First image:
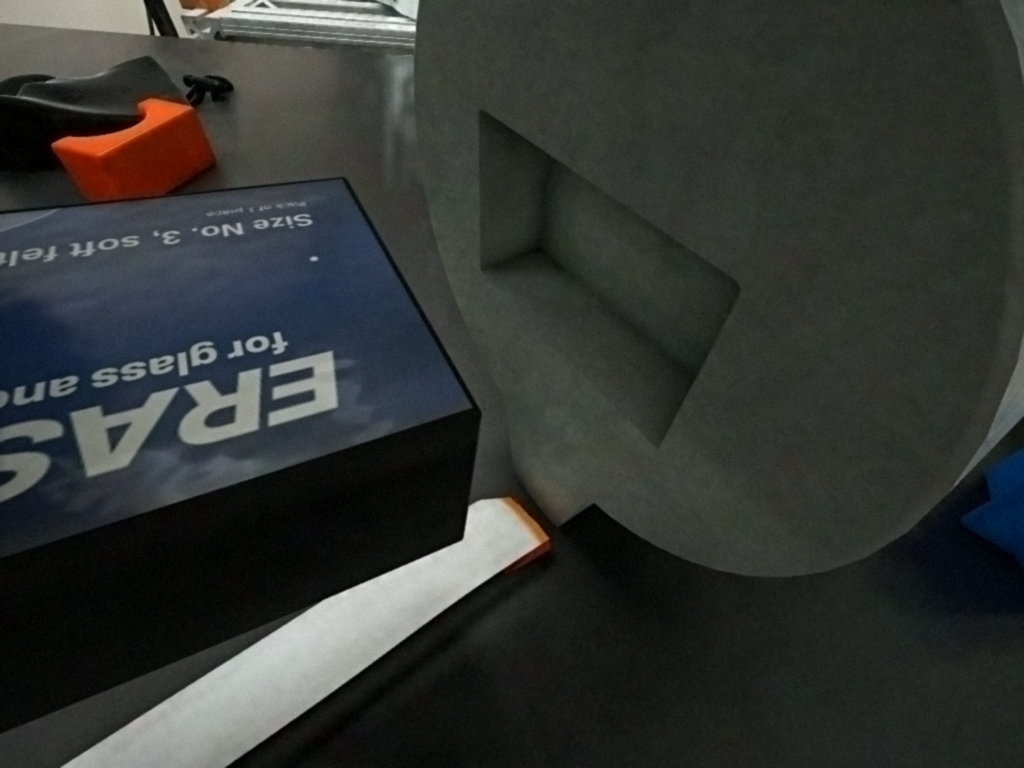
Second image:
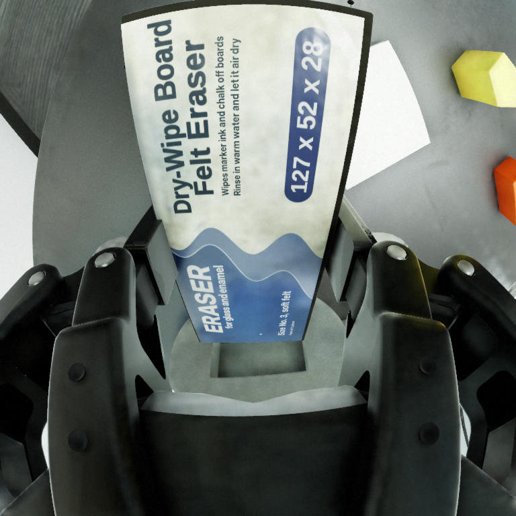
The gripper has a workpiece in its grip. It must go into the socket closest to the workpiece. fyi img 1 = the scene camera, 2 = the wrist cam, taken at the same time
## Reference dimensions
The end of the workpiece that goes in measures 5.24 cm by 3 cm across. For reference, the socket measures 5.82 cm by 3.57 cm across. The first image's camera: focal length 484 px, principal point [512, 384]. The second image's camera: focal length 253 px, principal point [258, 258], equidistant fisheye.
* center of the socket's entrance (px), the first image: [567, 275]
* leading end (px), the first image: [403, 348]
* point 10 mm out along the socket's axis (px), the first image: [519, 295]
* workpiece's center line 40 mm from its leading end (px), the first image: [74, 425]
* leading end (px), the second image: [251, 317]
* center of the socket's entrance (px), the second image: [258, 349]
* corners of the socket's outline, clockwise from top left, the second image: [214, 329], [301, 321], [309, 370], [209, 377]
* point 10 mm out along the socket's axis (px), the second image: [256, 341]
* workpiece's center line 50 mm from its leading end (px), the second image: [250, 246]
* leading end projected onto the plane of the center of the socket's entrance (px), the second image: [258, 348]
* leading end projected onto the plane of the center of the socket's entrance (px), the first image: [565, 279]
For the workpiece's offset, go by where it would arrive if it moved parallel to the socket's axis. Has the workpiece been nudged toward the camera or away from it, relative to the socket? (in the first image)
Away from it
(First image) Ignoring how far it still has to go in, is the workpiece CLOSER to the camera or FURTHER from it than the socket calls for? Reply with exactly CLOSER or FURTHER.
FURTHER
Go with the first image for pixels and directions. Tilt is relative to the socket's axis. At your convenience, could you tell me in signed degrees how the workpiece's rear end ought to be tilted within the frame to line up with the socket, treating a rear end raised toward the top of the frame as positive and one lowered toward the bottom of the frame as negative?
-10°
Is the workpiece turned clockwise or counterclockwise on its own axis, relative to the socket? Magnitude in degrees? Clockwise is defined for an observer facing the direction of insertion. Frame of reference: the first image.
0°
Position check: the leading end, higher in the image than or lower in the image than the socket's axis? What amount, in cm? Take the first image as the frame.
lower, 0.05 cm
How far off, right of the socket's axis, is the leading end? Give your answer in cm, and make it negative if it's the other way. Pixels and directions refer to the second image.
0.05
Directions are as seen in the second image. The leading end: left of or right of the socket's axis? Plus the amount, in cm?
right, 0.05 cm
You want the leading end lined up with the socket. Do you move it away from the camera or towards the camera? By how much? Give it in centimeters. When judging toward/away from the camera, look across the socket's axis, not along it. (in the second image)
towards, 0.10 cm
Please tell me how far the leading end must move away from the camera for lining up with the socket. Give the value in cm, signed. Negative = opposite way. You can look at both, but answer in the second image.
-0.10
